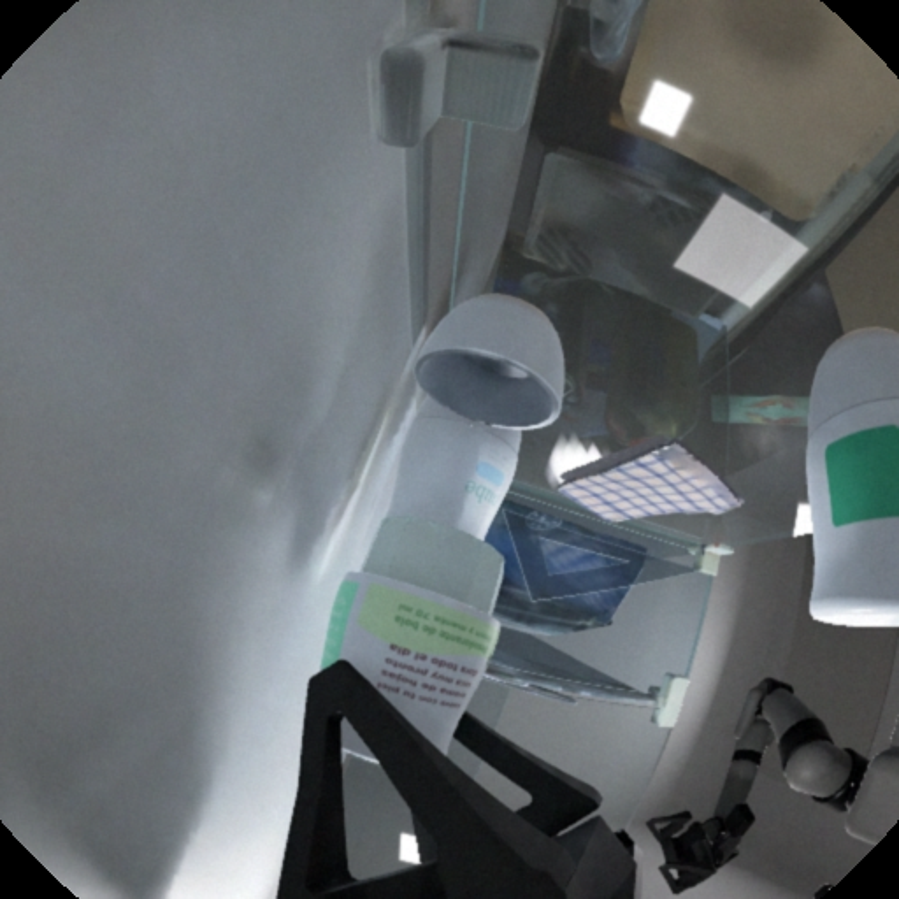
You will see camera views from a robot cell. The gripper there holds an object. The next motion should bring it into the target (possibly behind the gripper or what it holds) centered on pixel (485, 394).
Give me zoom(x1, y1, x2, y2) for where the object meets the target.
zoom(170, 250, 670, 750)
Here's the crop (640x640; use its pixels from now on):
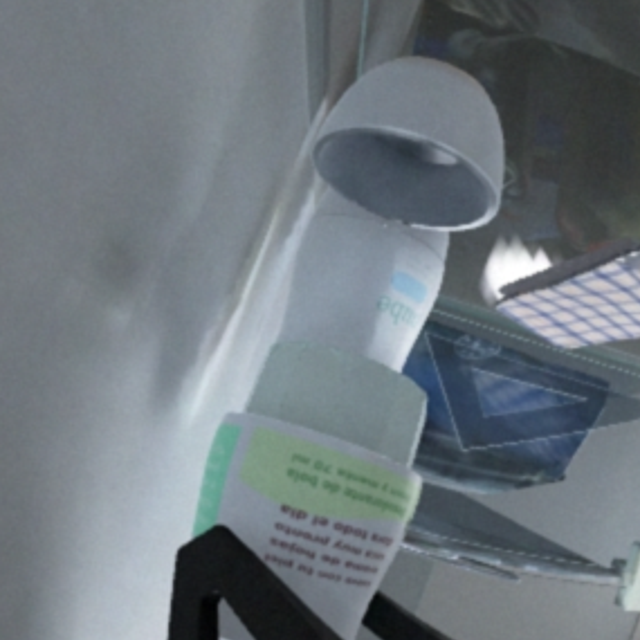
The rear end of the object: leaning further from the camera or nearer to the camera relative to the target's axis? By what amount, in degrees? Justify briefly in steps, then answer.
If it were straight, the object would be seen about 86° from end-on
It's seen about 74° from end-on
Its rear end leans 86 - 74 = 12° nearer to the camera, so its leading end points further from the camera
=> 12° nearer
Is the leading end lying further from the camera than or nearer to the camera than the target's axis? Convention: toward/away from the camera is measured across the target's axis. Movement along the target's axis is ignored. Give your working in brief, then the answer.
Leading end at [346, 379], target at [402, 185]
Gap along the axis ≈ 52.6 mm
Pushed straight in, it lands at [402, 210]
Its miss has a component of 23.6 px further from the camera
Scale that way ≈ 1.49 px/mm
Offset = 23.6 / 1.49 = 15.8 mm
=> Further
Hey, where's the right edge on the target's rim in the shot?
[486, 213]
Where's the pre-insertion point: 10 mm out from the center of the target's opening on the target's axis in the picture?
[392, 217]
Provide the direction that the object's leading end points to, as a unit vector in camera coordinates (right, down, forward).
[0.30, -0.82, 0.50]
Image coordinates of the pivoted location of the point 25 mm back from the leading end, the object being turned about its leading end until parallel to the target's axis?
[317, 465]
